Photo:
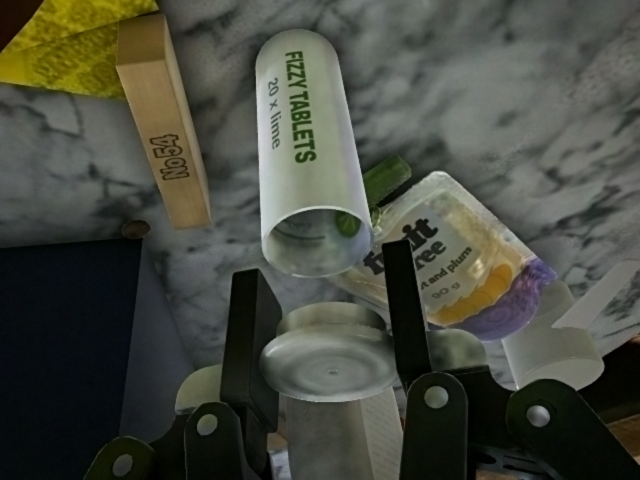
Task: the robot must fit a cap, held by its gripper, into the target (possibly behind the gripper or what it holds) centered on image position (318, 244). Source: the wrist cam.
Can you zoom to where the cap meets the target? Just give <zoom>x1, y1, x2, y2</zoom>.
<zoom>160, 140, 430, 410</zoom>
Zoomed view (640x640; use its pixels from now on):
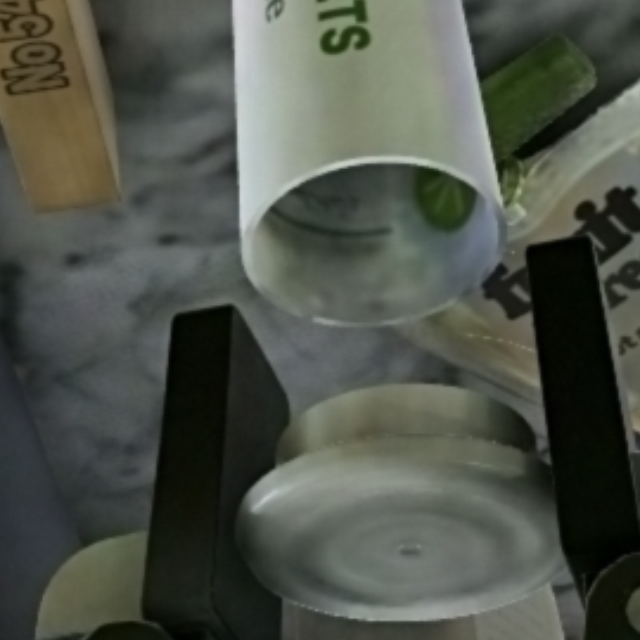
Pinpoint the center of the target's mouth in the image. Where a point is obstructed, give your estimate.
[375, 247]
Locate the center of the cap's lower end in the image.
[406, 455]
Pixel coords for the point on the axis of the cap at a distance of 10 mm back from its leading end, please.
[410, 542]
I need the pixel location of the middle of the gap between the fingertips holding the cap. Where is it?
[401, 319]
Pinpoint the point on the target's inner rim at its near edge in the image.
[364, 162]
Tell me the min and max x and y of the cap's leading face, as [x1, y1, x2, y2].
[276, 383, 536, 517]
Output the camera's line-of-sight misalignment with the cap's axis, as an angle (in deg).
60
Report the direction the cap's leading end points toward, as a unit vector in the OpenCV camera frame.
[-0.02, -0.77, 0.63]
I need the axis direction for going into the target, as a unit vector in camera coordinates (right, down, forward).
[-0.10, -0.76, 0.64]
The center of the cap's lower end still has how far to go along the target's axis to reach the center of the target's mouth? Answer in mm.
23 mm
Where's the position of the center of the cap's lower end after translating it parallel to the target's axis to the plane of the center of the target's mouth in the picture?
[385, 284]
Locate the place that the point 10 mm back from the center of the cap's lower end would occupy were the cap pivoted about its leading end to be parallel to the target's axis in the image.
[417, 541]
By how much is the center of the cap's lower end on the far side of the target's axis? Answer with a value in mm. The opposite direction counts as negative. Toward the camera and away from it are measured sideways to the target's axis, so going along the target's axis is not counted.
7
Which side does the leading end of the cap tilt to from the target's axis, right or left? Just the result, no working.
Right
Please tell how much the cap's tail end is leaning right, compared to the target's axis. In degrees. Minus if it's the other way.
-4
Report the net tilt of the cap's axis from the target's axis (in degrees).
4
